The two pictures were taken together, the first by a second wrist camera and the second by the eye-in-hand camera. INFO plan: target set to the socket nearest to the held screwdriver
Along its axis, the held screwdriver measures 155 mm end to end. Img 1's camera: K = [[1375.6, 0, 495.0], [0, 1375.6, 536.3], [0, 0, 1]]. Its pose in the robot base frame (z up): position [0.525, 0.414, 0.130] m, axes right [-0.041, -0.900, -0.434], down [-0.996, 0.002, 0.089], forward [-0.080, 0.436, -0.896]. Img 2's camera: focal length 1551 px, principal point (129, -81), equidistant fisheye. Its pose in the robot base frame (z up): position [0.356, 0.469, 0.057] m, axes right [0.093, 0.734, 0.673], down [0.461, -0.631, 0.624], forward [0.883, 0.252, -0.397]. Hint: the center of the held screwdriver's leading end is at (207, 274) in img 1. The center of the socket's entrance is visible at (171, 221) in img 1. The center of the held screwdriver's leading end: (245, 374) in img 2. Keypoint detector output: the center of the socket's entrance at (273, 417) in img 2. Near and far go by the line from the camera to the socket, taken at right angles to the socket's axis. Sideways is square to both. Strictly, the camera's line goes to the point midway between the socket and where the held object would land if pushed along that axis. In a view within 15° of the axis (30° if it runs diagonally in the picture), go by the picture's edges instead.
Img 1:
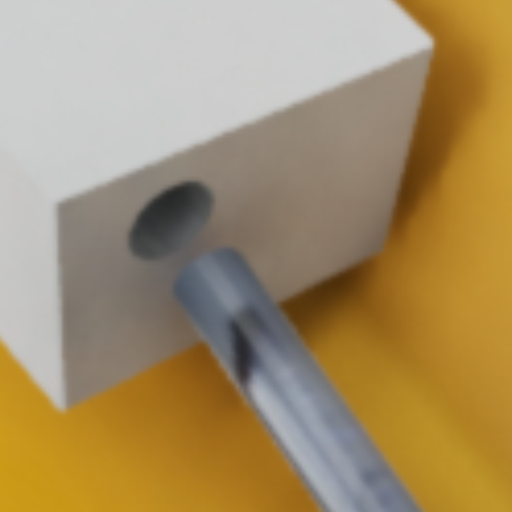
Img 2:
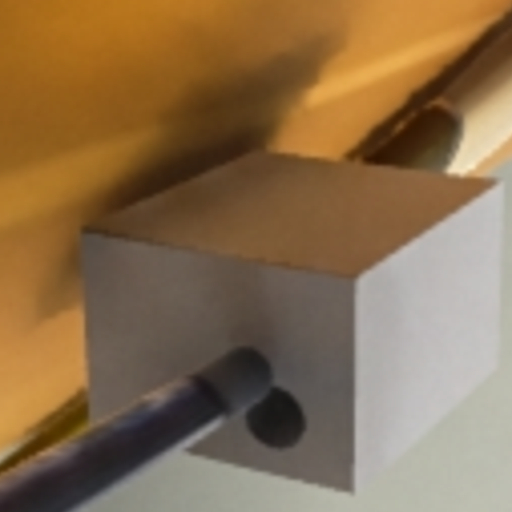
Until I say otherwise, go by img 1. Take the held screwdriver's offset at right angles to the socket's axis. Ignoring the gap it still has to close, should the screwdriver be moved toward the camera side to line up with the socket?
Yes
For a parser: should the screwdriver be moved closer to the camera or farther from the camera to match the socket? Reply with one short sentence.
It should be moved closer to the camera.
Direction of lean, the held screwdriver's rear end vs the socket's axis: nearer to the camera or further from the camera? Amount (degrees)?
further, 2 degrees
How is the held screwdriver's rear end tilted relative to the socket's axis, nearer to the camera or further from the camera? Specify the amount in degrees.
further, 2 degrees
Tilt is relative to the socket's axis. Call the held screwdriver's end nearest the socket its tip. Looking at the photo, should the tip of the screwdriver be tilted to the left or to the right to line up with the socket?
To the left.
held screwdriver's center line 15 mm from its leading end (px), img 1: (298, 405)
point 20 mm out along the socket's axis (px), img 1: (317, 383)
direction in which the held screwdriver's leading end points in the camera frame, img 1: [-0.57, -0.79, 0.21]
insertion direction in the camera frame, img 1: [-0.65, -0.72, 0.25]
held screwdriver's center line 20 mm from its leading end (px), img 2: (162, 423)
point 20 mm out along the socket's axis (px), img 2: (182, 482)
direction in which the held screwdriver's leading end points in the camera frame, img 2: [0.51, -0.02, 0.86]
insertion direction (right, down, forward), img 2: [0.58, -0.11, 0.81]
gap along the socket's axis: 0.002 m
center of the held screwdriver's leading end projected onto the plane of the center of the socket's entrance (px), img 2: (255, 368)
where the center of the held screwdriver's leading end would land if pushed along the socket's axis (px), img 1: (192, 257)
